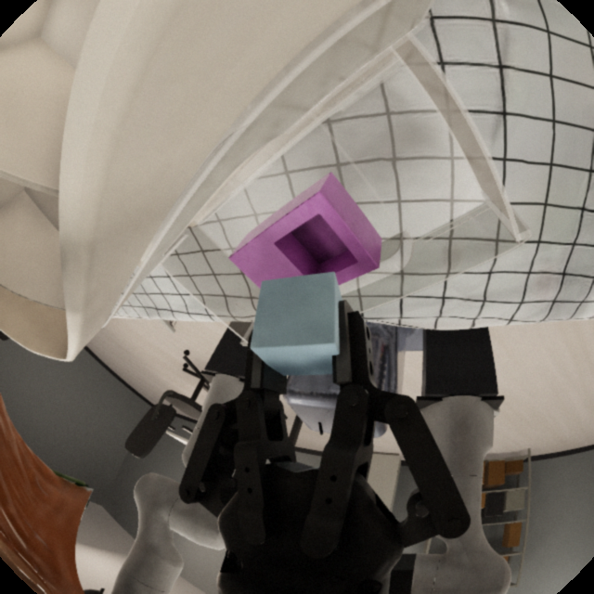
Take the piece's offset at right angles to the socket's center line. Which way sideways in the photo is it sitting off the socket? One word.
right
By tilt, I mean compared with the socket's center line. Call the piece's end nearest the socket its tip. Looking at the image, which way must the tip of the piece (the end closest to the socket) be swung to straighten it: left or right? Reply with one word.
right
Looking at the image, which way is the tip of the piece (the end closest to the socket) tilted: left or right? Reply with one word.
left
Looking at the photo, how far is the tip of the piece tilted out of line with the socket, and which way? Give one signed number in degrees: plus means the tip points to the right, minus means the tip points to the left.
-15°
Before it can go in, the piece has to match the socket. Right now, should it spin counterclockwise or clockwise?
counterclockwise
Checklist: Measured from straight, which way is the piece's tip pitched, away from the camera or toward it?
The tip is pitched 6° toward the camera.
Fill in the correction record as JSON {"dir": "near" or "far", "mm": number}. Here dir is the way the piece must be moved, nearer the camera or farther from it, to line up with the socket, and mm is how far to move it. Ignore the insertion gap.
{"dir": "near", "mm": 3.1}
